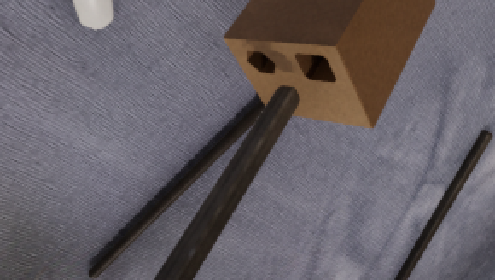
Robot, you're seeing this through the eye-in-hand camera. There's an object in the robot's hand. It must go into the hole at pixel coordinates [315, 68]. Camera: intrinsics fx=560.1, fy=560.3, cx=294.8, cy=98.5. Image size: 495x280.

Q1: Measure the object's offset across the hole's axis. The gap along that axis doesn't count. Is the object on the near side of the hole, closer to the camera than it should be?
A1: No
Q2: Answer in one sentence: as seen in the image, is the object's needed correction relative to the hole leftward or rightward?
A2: Its needed correction is rightward.
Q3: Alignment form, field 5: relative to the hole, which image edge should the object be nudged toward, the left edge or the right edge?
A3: Right edge
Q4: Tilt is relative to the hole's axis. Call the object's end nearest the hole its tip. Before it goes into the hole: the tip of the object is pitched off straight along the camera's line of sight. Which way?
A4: Away from the lens
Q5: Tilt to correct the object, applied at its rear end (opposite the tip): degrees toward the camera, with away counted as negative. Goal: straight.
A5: -7°
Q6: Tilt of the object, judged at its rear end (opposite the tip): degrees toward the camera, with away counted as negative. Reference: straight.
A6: 7°
